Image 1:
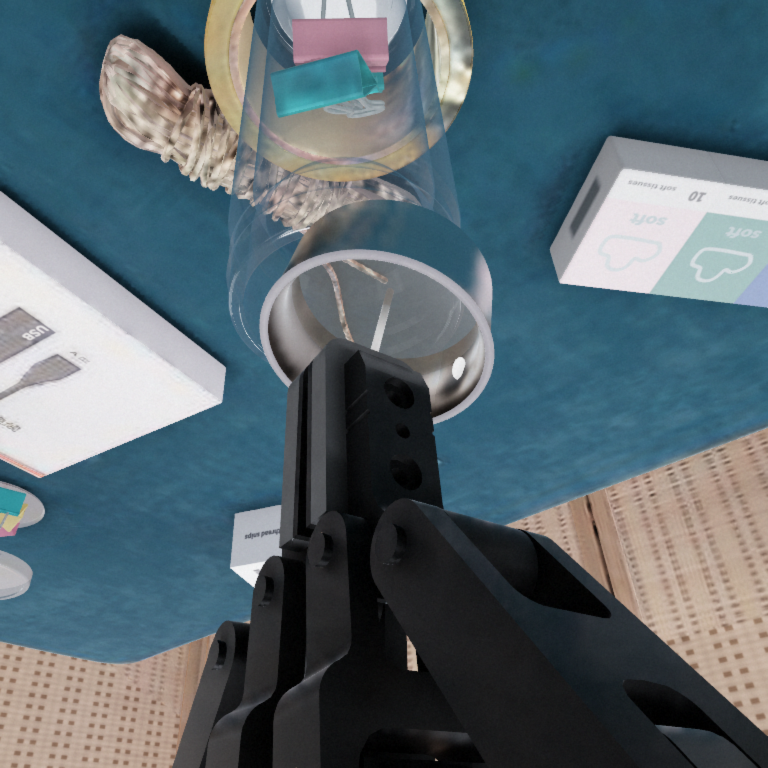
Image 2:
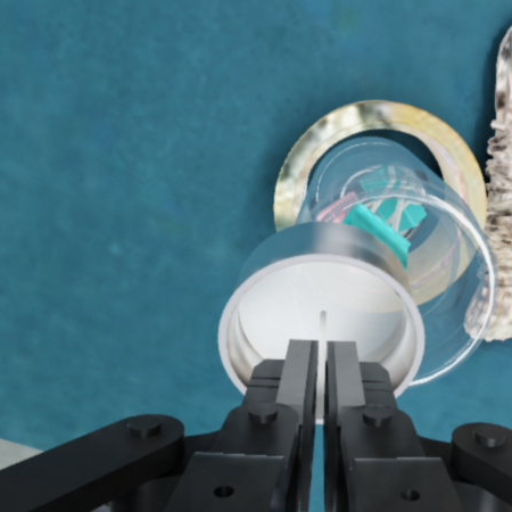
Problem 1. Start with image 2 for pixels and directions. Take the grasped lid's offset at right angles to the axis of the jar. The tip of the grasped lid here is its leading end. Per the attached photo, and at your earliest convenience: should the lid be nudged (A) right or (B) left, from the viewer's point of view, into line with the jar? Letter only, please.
A
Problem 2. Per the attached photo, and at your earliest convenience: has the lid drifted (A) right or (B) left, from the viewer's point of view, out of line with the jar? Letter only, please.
B
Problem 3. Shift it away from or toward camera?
Away
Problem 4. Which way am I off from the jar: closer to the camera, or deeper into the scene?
Closer to the camera.
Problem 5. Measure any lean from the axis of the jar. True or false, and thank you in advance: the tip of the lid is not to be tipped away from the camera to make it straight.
False
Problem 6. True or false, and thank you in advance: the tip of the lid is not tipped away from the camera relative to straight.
True
